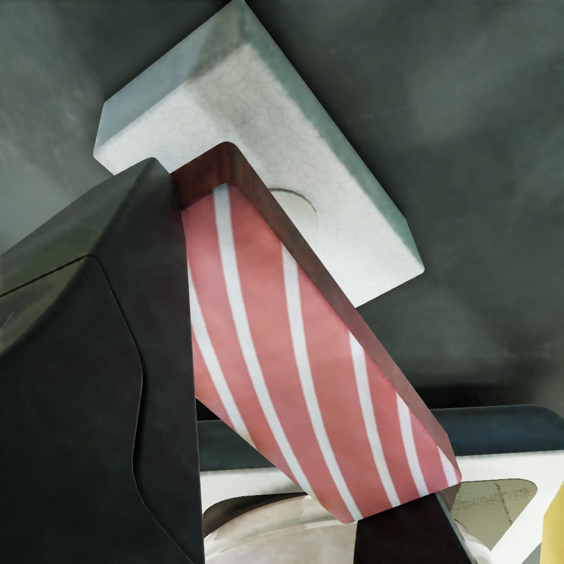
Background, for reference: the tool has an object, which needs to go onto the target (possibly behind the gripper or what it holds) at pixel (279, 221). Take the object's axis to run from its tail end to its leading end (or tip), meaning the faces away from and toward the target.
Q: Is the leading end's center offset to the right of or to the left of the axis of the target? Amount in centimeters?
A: 0.0 cm

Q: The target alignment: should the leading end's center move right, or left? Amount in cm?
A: 0.0 cm

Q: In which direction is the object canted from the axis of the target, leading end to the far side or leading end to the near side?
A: Far side

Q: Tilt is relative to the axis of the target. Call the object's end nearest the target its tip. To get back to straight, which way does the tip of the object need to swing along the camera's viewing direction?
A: Toward the camera

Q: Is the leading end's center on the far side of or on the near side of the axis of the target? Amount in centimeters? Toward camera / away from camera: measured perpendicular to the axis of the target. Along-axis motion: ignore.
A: 0.4 cm to the near side

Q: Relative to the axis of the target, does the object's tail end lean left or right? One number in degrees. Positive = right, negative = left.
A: 0

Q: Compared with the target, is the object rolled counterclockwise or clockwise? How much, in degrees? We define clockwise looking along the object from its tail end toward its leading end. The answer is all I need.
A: 5° clockwise

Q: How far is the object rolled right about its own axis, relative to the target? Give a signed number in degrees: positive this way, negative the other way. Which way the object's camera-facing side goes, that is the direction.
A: 5
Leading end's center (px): [296, 352]
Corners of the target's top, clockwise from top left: [86, 156], [246, 34], [428, 272], [299, 339]
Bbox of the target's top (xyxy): [86, 34, 428, 339]
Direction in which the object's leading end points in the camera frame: [-0.09, -0.65, 0.76]
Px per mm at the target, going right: 4.7
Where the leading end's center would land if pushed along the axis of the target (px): [275, 208]
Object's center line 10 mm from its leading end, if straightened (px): [304, 404]
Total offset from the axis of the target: 0.4 cm
